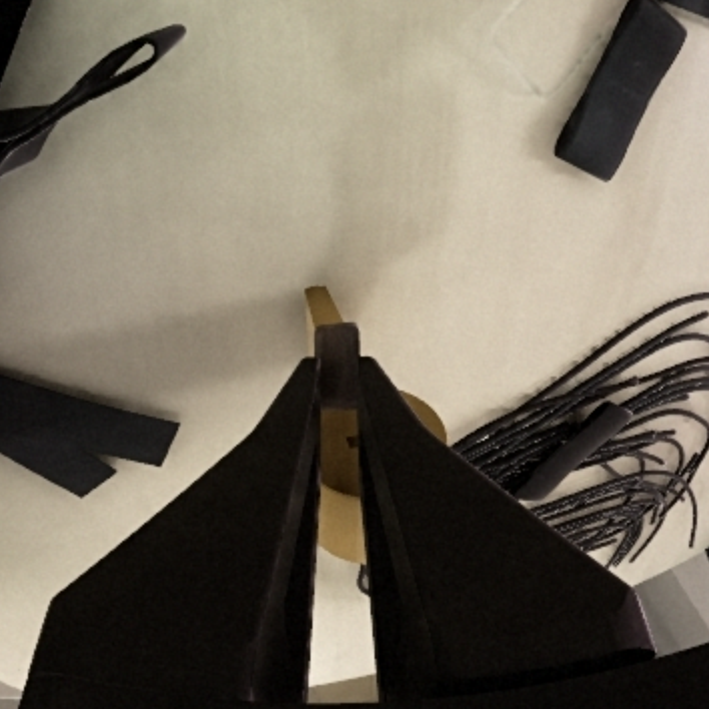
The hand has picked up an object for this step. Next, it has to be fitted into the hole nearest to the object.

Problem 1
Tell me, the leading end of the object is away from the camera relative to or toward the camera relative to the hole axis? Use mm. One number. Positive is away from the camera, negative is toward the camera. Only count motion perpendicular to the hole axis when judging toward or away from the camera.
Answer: -2.5

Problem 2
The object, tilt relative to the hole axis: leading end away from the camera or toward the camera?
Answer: toward

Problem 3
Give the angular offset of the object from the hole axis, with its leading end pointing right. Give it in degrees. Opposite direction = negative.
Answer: 0.9

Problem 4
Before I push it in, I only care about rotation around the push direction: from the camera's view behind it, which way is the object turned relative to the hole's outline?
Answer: Clockwise

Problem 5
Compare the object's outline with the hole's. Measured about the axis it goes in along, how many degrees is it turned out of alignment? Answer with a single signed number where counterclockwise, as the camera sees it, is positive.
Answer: -11.9 degrees

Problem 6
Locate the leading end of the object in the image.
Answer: (338, 408)

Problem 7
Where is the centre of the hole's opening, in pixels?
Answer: (372, 437)

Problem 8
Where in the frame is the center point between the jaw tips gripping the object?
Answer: (338, 380)

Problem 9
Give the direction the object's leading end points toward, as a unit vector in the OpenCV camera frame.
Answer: [0.04, 0.92, 0.38]

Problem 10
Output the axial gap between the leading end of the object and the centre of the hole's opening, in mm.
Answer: 12.4 mm

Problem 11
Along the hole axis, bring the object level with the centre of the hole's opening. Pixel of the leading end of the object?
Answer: (339, 446)

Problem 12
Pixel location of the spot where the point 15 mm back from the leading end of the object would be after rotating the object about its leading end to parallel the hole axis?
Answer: (337, 353)

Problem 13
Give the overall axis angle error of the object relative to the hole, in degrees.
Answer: 7.1 degrees
